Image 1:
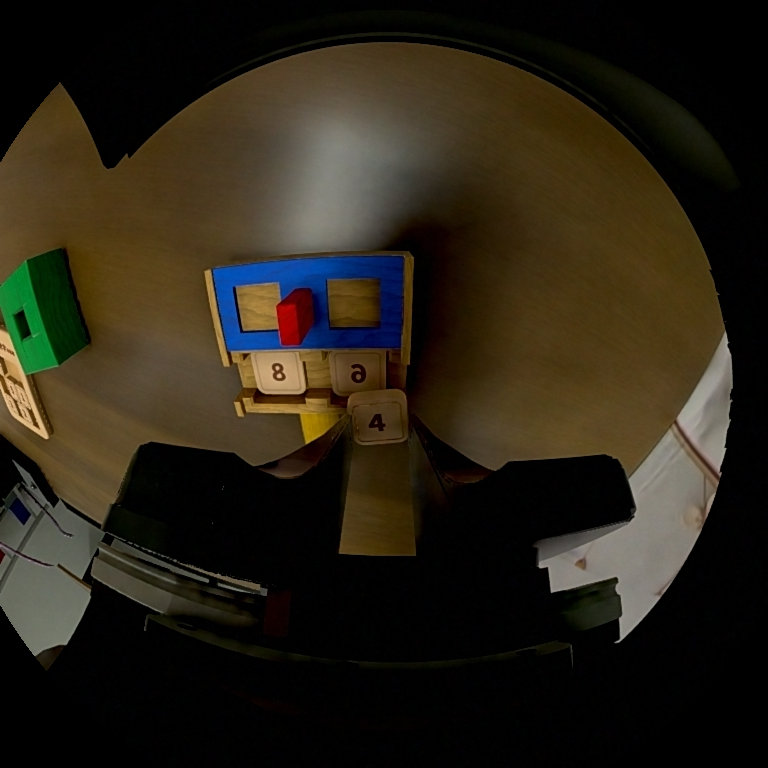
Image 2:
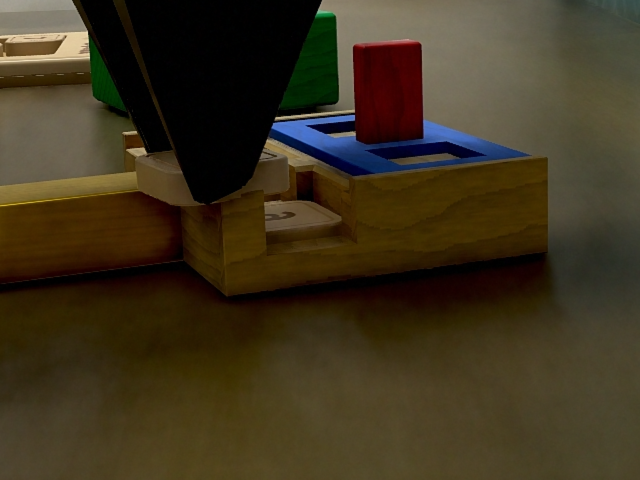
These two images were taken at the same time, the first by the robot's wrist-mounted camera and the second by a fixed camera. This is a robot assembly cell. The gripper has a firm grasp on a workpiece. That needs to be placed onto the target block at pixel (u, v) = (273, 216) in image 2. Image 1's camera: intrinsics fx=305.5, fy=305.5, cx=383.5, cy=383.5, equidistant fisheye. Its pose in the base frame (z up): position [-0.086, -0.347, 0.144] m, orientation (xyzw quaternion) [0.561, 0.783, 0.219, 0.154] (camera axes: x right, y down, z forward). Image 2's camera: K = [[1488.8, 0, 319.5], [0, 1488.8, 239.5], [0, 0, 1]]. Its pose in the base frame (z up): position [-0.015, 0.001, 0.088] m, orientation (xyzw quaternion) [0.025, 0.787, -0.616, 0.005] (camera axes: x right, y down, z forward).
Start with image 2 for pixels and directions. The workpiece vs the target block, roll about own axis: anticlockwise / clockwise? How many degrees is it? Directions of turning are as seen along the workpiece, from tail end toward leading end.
7° anticlockwise

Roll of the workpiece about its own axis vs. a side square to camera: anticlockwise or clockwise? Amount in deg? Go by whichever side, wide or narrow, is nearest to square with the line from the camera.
23° anticlockwise

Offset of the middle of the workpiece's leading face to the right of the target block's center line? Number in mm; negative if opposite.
-13.3

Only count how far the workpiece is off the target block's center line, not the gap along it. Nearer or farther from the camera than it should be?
nearer

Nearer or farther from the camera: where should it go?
farther

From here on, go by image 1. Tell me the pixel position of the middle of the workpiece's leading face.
(379, 413)

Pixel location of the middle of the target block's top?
(358, 373)

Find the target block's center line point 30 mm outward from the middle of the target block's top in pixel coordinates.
(353, 408)

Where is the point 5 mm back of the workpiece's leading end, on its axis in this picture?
(378, 419)

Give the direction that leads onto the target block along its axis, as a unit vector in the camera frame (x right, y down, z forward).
[0.00, -0.52, 0.86]

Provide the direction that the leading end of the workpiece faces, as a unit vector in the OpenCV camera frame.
[0.01, -0.52, 0.86]

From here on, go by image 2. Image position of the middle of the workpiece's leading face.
(212, 189)

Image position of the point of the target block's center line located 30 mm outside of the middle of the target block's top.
(267, 87)

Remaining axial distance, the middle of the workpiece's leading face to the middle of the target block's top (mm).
10.1 mm

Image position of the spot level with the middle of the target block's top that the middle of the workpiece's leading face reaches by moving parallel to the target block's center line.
(215, 234)

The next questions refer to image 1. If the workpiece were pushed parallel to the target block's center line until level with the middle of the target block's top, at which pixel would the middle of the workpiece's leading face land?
(379, 402)
